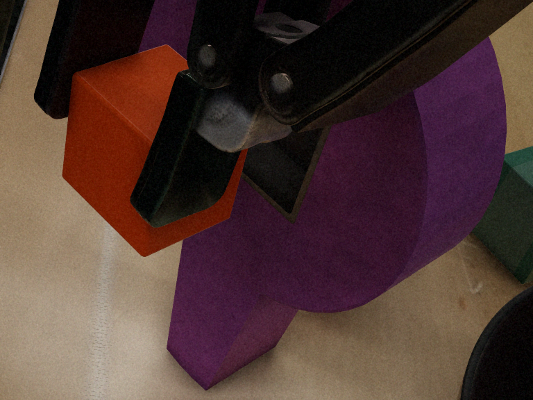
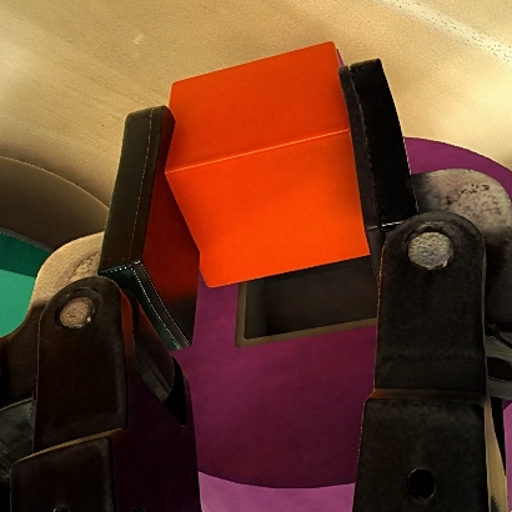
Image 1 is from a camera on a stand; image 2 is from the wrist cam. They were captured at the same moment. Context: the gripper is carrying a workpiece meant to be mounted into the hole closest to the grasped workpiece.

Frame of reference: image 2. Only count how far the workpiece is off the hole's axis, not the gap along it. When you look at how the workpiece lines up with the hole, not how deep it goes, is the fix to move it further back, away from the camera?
Yes
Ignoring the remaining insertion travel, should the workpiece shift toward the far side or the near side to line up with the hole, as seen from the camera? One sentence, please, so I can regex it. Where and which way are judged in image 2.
It should shift toward the far side.
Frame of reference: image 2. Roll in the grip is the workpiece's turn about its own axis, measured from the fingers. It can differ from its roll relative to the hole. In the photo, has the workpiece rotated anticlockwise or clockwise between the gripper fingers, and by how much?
It has rotated 3° anticlockwise between the fingers.
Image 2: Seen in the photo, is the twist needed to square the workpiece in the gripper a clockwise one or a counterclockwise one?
It's a clockwise twist.
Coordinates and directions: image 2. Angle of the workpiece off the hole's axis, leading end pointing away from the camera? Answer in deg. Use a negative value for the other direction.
0
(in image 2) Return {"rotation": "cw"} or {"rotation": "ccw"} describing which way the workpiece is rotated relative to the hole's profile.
{"rotation": "ccw"}
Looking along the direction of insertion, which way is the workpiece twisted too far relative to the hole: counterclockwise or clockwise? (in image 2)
counterclockwise
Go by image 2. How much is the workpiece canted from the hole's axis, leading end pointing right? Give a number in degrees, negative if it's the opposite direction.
-1
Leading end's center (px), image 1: [200, 131]
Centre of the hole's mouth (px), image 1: [262, 130]
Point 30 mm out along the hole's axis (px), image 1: [176, 167]
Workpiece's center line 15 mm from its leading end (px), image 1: [151, 150]
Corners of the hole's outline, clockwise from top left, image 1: [233, 42], [326, 120], [290, 215], [206, 139]
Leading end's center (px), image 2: [288, 218]
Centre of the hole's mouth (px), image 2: [318, 271]
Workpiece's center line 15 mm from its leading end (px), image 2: [269, 157]
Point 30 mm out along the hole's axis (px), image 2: [284, 169]
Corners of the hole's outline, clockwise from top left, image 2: [249, 237], [385, 210], [403, 313], [243, 340]
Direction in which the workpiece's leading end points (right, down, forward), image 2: [0.28, 0.75, 0.60]
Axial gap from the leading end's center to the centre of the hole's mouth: 25.3 mm
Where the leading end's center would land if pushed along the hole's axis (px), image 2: [318, 304]
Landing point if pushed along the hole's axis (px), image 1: [272, 101]
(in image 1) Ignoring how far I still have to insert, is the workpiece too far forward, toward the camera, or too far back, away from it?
It's too far forward.
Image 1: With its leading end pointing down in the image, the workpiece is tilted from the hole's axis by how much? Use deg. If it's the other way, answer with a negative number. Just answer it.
1
